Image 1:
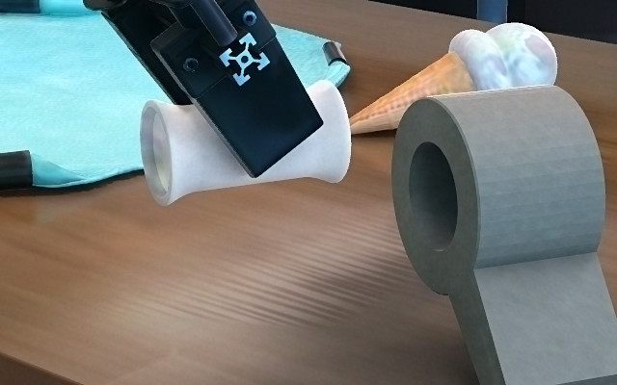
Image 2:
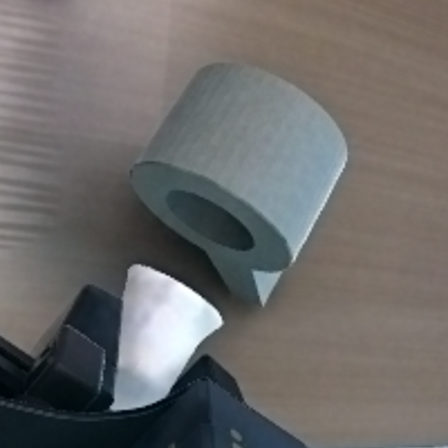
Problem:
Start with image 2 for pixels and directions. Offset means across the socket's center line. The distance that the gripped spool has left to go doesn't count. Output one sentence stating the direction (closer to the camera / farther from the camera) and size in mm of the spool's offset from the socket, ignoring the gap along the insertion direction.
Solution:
The spool is 22.2 mm closer to the camera.
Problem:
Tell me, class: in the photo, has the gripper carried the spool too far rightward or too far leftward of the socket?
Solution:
It has carried it too far rightward.
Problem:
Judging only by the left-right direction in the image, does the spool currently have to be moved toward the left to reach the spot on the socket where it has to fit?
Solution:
Yes
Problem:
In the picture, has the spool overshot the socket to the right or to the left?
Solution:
It has overshot to the right.
